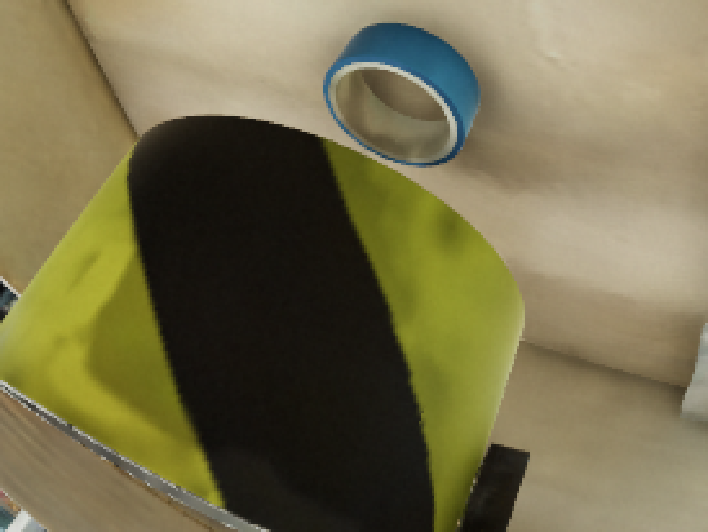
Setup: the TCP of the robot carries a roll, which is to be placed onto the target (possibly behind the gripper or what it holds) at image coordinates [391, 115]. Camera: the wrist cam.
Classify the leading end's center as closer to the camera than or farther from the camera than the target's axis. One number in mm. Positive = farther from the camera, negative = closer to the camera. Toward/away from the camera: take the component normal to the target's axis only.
+8.0
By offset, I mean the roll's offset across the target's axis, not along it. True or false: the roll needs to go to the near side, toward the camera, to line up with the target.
True
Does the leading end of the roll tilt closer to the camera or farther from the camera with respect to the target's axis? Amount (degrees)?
4° farther
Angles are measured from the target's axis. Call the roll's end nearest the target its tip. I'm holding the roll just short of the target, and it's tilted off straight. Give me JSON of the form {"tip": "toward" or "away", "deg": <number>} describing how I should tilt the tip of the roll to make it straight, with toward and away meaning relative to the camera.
{"tip": "toward", "deg": 4}
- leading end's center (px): (313, 268)
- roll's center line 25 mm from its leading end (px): (258, 374)
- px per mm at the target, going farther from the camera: 2.7
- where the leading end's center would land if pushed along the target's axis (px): (388, 137)
